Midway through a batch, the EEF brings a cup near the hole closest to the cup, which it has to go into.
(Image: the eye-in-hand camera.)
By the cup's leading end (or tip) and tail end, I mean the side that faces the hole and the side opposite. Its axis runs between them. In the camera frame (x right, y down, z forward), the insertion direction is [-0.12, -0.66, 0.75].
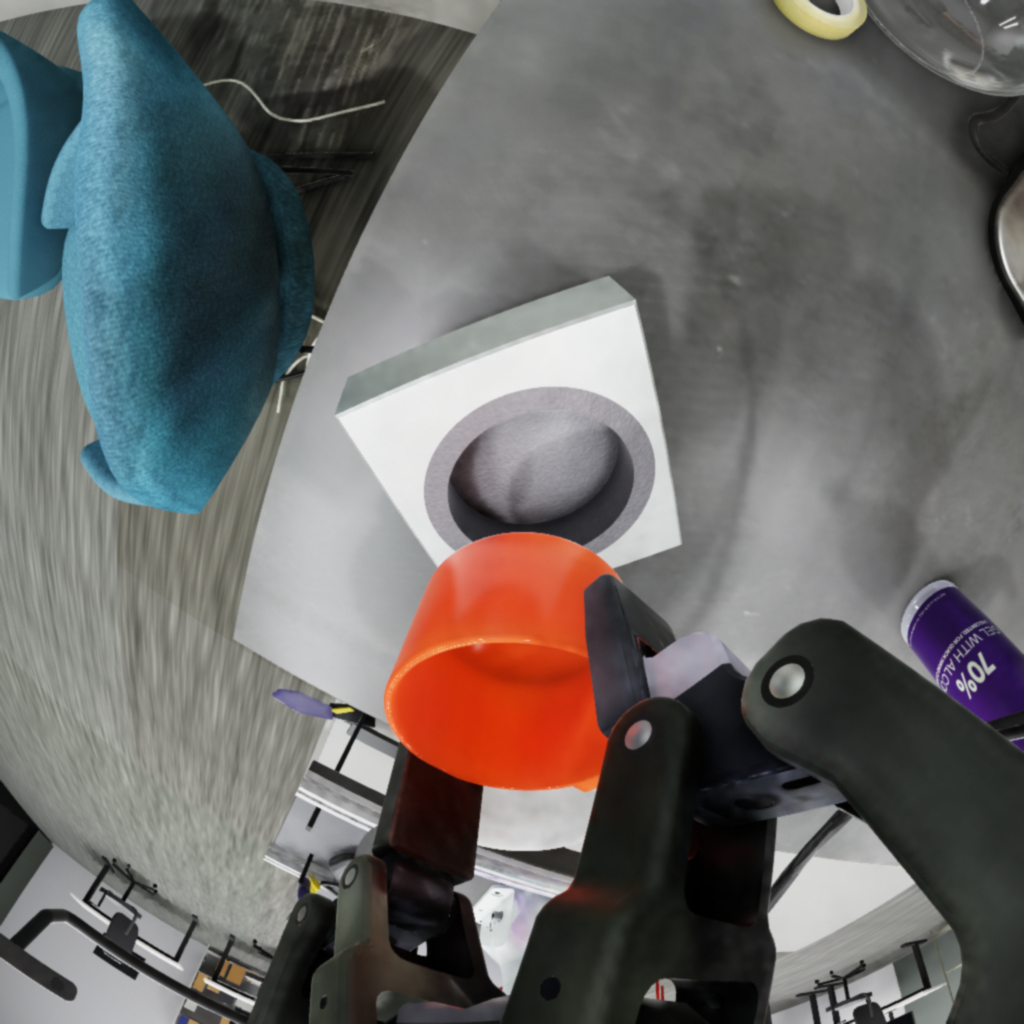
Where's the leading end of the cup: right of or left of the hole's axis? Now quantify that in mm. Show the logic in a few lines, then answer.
Leading end at (527, 612), hole at (543, 492)
Gap along the axis ≈ 38.4 mm
Pushed straight in, it lands at (509, 510)
Its miss has a component of 37.0 px left
Scale that way ≈ 3.36 px/mm
Offset = 37.0 / 3.36 = 11.0 mm
So: left, 11.0 mm
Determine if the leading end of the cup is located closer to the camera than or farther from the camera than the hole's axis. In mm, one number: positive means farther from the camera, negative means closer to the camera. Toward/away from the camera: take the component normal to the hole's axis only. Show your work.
Leading end at (527, 612), hole at (543, 492)
Gap along the axis ≈ 38.4 mm
Pushed straight in, it lands at (509, 510)
Its miss has a component of 10.6 px farther from the camera
Scale that way ≈ 2.53 px/mm
Offset = 10.6 / 2.53 = 4.2 mm
So: 4.2
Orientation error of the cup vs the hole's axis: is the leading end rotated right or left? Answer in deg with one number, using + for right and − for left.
9
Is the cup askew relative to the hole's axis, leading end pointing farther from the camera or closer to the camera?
farther
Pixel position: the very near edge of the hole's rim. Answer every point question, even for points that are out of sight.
(527, 412)
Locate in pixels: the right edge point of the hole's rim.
(634, 473)
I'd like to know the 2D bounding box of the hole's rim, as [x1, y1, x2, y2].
[448, 410, 633, 558]
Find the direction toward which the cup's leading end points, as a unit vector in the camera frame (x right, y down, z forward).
[0.08, -0.51, 0.86]
